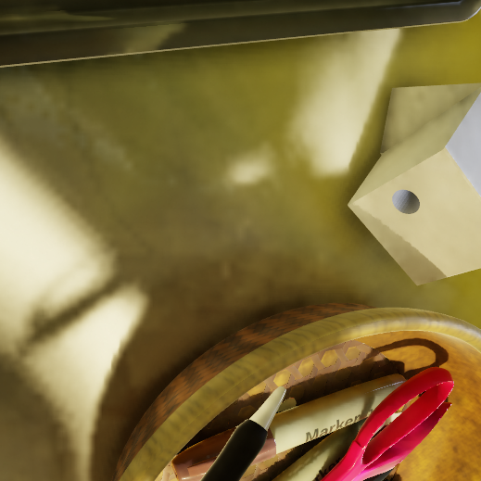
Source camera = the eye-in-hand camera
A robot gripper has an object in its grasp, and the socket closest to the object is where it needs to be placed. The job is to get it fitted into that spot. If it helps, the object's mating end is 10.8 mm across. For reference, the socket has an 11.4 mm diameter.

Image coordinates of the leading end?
[283, 388]
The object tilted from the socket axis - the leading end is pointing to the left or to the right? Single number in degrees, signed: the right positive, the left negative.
1
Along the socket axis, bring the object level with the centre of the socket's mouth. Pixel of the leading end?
[412, 191]
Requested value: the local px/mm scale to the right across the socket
2.6
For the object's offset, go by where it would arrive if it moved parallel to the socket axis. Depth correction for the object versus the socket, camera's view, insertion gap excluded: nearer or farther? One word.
farther
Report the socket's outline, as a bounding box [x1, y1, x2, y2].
[392, 189, 419, 214]
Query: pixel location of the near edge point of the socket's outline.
[412, 192]
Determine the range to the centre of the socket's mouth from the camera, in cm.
21.1 cm
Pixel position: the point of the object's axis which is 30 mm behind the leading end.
[233, 461]
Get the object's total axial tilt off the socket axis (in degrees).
1°
